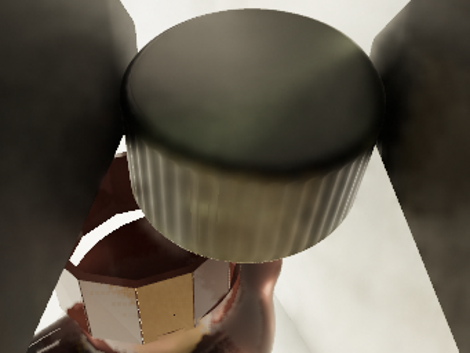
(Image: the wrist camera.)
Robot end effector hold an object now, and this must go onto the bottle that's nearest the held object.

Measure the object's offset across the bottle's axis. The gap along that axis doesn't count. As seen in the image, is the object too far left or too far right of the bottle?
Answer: Too far right
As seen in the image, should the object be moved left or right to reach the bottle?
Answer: Left
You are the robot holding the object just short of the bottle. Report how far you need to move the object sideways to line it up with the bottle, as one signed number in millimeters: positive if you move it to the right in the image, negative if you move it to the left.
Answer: -18.1 mm
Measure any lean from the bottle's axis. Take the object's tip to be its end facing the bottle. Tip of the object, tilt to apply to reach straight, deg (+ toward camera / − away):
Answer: 11.0°
